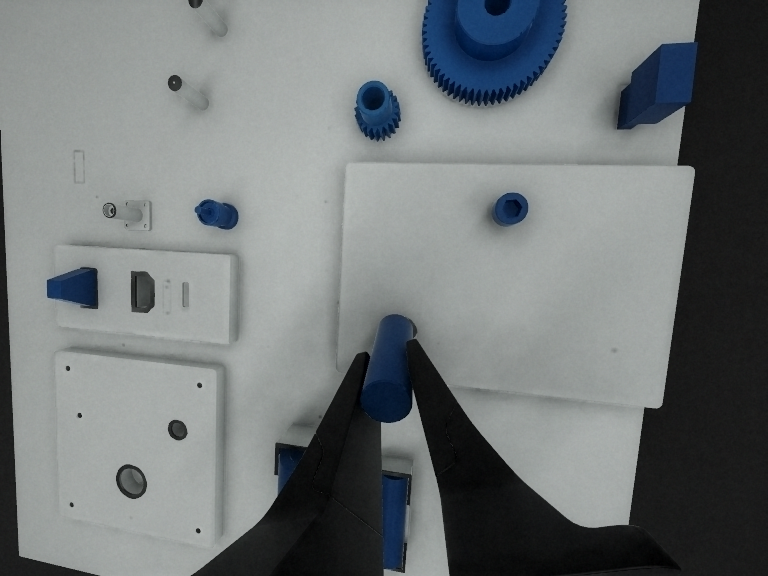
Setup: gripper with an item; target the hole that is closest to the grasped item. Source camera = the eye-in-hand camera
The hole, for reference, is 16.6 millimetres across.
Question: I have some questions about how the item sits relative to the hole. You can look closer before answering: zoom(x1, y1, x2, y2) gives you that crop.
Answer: zoom(320, 260, 470, 410)
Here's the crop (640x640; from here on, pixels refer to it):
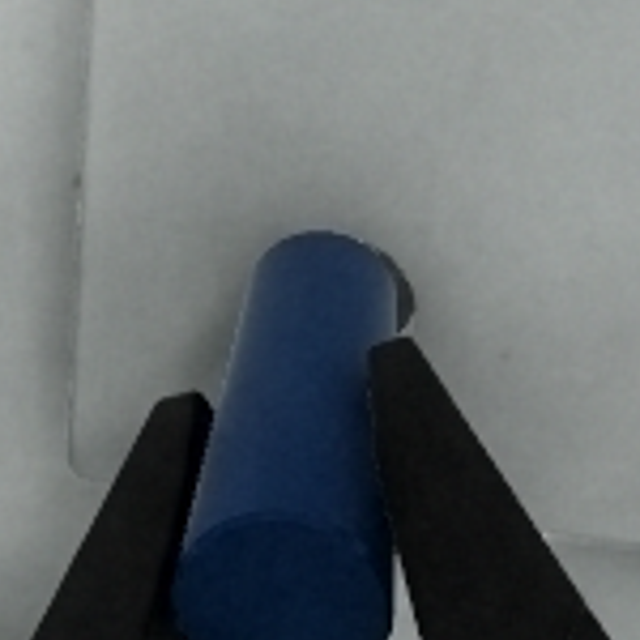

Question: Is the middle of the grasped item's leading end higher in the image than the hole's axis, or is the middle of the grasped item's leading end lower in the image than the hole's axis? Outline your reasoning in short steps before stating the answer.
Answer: Leading end at [321, 296], hole at [341, 310]
Gap along the axis ≈ 8.2 mm
Pushed straight in, it lands at [329, 282]
Its miss has a component of 28.1 px toward the top of the picture
Scale that way ≈ 8.55 px/mm
Offset = 28.1 / 8.55 = 3.3 mm
So: Higher

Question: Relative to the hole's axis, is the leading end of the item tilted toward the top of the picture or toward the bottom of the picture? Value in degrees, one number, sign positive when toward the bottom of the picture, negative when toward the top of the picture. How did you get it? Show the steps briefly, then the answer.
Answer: Leading end at [321, 296]
30 mm back along its center line: [300, 451]
If it were straight, that would be at [283, 369]
The difference has a component of 84.6 px toward the bottom of the picture
At about 11.4 px/mm, that's 84.6 / 11.4 = 7.4 mm
Its rear end leans asin(7.4 / 30) = 14° that way, so its leading end points toward the top of the picture
So: -14

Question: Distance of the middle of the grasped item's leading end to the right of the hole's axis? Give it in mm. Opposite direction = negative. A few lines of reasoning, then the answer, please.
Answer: Leading end at [321, 296], hole at [341, 310]
Gap along the axis ≈ 8.2 mm
Pushed straight in, it lands at [329, 282]
Its miss has a component of 12.6 px left
Scale that way ≈ 8.63 px/mm
Offset = 12.6 / 8.63 = 1.5 mm
So: -1.5

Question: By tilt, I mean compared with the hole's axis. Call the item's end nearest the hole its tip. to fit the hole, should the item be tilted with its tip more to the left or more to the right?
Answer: right

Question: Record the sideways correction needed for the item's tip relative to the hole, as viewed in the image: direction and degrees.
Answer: Right, 3°

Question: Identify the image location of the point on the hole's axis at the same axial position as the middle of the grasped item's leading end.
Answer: [334, 327]
